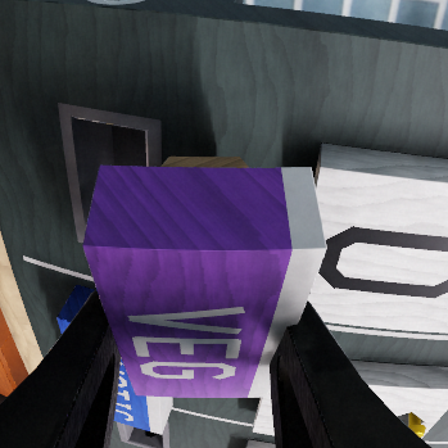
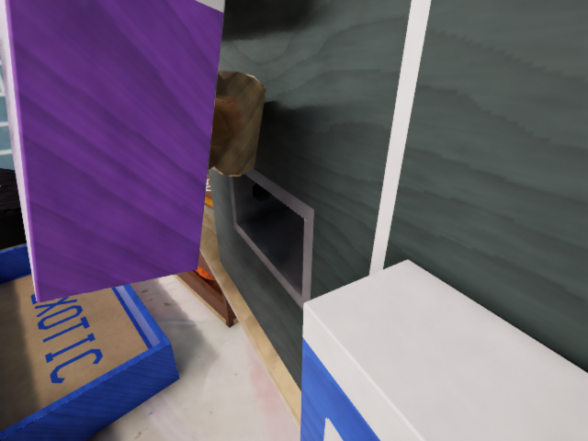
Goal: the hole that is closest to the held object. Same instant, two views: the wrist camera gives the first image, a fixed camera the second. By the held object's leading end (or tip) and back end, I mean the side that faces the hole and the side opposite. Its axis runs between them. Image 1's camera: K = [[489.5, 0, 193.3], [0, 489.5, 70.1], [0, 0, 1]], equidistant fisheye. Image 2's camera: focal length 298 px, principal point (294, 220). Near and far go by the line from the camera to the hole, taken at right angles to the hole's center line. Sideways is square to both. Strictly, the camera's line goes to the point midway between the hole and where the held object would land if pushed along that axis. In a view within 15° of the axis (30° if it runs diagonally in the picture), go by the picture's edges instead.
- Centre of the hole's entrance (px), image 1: (113, 190)
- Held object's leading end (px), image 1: (204, 209)
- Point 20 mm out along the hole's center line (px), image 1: (82, 238)
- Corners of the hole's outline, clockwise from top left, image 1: (72, 118), (146, 131), (150, 251), (88, 235)
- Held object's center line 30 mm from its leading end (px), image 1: (202, 323)
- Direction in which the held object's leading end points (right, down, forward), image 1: [0.02, -0.59, 0.81]
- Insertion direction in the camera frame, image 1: [0.26, -0.41, 0.88]
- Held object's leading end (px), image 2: (215, 116)
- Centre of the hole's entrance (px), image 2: (261, 221)
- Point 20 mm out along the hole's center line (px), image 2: (187, 240)
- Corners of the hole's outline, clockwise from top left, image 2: (231, 165), (302, 219), (301, 295), (237, 222)
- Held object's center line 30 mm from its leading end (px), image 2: (54, 90)
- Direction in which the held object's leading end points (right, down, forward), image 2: [0.73, -0.09, 0.68]
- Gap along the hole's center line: 8 mm
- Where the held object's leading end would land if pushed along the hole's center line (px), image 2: (245, 114)
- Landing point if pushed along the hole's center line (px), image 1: (211, 190)
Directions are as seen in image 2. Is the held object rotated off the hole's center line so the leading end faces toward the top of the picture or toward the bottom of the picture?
Down
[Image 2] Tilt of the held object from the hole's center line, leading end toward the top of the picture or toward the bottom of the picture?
Down
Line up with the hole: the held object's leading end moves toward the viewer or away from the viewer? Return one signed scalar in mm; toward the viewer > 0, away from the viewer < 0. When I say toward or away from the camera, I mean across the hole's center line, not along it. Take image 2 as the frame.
-3
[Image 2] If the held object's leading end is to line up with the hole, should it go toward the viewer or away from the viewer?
Away
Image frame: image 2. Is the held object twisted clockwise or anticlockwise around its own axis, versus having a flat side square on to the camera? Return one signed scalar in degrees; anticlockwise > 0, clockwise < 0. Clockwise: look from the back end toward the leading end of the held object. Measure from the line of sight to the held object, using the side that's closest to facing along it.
-3
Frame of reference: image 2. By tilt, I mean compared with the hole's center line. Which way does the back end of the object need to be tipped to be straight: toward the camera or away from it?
The back end needs to be tipped away from the camera.
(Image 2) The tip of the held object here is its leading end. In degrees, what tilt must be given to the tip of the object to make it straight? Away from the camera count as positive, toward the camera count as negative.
-15°
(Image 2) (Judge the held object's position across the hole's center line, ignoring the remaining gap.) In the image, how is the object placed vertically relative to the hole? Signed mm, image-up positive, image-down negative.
+28 mm
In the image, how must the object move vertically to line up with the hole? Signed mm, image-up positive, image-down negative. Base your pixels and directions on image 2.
-28 mm
